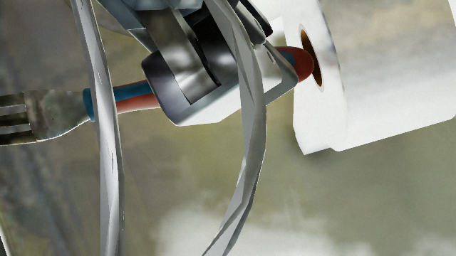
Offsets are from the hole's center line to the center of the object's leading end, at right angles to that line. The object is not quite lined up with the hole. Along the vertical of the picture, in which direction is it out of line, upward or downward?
Downward

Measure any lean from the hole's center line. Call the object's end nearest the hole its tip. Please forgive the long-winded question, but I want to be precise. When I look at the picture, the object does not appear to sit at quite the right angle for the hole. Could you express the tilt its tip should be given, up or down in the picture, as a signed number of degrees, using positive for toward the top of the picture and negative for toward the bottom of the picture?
+5°

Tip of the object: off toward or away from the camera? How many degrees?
Away, 5°

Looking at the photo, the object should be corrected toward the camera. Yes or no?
No

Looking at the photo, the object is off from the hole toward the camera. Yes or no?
Yes

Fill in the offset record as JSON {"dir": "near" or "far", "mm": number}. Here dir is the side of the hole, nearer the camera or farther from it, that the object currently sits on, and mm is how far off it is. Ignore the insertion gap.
{"dir": "near", "mm": 9}
